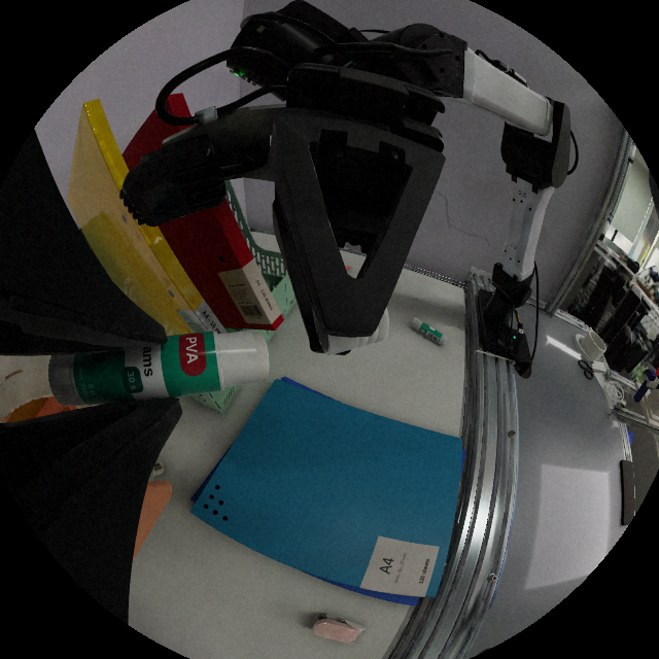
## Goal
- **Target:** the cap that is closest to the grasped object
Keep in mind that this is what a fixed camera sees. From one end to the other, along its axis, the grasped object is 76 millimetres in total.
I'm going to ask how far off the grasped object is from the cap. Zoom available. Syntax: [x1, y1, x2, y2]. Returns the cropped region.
[150, 230, 450, 530]
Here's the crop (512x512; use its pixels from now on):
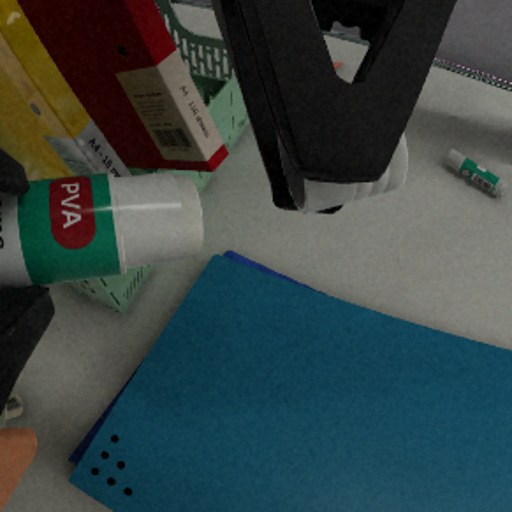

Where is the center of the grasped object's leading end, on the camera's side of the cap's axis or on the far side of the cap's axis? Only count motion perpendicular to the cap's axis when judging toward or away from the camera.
Far side

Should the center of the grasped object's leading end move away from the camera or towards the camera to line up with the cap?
Towards

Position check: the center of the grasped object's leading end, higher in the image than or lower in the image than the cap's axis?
Lower

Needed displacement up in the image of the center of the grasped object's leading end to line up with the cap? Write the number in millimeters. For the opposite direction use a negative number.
+5

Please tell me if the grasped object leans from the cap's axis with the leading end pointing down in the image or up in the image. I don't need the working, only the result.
Down

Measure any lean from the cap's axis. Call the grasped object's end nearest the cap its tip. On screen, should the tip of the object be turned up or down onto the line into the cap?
up

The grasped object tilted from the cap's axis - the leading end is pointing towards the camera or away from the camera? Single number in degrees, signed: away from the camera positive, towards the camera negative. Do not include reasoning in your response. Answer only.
+15

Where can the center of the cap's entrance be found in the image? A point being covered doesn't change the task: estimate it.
(290, 163)

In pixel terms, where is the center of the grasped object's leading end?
(194, 213)

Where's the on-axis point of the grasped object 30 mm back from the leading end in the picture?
(43, 232)

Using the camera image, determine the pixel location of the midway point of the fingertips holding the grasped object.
(9, 237)

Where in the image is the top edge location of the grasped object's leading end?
(189, 174)

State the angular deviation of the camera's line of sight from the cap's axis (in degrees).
79°

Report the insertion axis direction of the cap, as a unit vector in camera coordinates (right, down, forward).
[0.95, -0.22, 0.22]

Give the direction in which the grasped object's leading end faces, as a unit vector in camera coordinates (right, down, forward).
[0.88, -0.10, 0.47]

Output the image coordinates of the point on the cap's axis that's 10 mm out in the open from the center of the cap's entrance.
(239, 175)

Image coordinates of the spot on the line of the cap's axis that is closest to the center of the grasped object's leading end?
(186, 188)

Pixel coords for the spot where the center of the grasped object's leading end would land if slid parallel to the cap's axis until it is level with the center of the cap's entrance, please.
(291, 190)

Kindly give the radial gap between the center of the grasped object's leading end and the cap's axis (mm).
8 mm
